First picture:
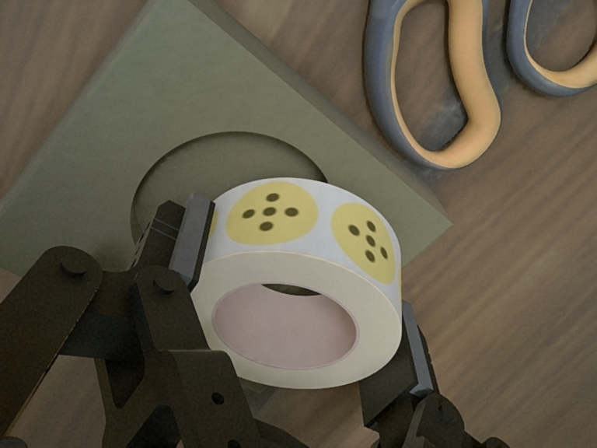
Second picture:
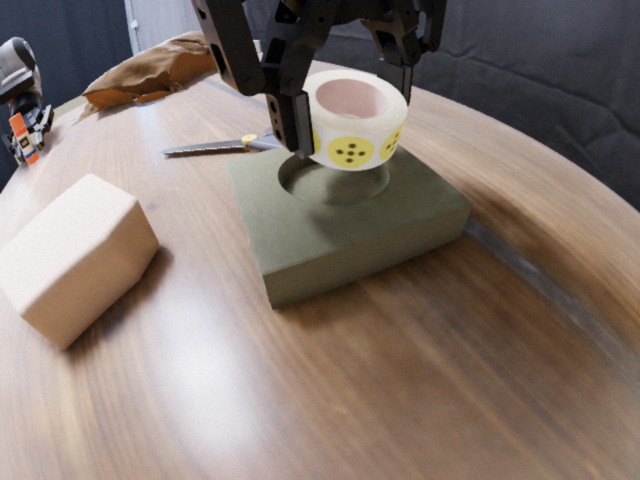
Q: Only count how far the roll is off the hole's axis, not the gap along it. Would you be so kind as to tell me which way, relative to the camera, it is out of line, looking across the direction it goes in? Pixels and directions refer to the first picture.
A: Away from the camera
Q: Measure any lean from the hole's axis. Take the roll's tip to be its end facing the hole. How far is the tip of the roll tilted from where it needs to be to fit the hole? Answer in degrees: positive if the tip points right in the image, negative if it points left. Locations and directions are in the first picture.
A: +15.6°
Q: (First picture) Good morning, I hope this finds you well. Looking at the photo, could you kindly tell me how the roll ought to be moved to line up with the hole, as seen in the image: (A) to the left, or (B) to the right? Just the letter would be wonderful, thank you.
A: A
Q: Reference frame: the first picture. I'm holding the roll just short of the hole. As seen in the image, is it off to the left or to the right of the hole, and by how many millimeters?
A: To the right, 18 mm
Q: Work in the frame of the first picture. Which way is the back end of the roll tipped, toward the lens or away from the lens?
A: Away from the lens
